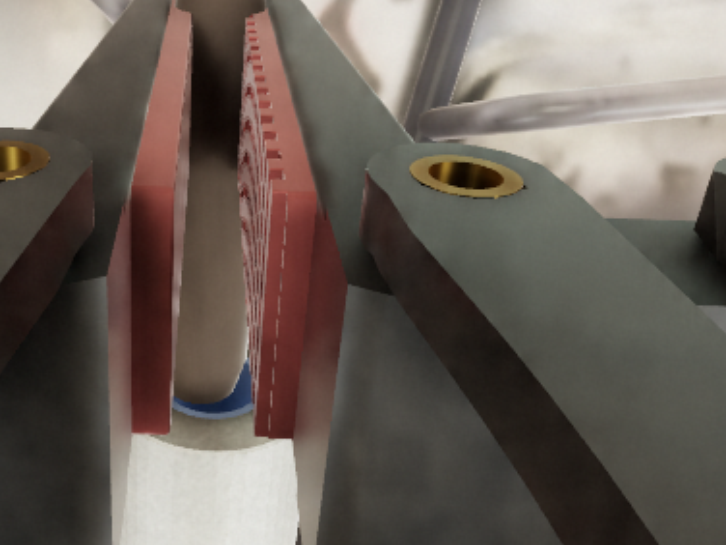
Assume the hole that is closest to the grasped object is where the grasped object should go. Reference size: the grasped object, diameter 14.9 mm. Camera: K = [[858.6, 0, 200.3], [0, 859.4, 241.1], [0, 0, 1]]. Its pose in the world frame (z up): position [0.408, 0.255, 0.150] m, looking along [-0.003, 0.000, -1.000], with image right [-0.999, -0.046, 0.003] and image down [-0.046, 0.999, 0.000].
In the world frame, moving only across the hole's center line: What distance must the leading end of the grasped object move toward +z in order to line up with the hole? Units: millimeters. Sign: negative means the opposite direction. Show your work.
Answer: Move to the right ≈ 1.9 mm, along [-1.00, 0.01, 0.02]
Move away from the viewer ≈ 1.8 mm, along [-0.02, -0.48, -0.88]
z: 1.9 × 0.02 + 1.8 × -0.88 = -1.5 mm
Answer: -1.5
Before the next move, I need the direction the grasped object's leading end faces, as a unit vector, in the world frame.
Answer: [0.00, 0.87, -0.49]
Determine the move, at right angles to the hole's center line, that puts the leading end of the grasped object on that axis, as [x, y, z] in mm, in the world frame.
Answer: [-2.0, -0.8, -1.5]
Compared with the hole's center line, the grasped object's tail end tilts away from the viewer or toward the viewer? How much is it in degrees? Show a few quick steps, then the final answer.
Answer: Leading end at (199, 385)
50 mm back along its center line: (215, 105)
If it were straight, that would be at (214, 103)
The difference has a component of 1.5 px toward the viewer
At about 2.38 px/mm, that's 1.5 / 2.38 = 0.6 mm
Its tail end leans asin(0.6 / 50) = 1° that way, so its leading end points away from the viewer
Answer: 1 degree toward
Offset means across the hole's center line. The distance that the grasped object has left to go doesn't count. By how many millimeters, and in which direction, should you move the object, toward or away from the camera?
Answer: 1.8 mm away from the camera
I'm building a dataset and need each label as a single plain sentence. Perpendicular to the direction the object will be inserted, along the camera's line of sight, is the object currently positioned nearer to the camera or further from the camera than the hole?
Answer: It is positioned nearer to the camera.
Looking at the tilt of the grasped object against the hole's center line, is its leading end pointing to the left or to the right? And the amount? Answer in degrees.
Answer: 0 degrees
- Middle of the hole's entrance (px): (211, 381)
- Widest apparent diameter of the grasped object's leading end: 72 px
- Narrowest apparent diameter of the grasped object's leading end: 46 px
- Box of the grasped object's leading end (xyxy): [163, 363, 235, 409]
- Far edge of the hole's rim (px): (212, 352)
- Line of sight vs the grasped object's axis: 51 degrees
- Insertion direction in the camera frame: [-0.04, 0.88, 0.48]
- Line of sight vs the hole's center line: 52 degrees
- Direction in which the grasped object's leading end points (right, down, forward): [-0.04, 0.87, 0.49]
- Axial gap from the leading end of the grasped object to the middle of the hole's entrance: 0.3 mm
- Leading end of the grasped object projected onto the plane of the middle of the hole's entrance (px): (199, 387)
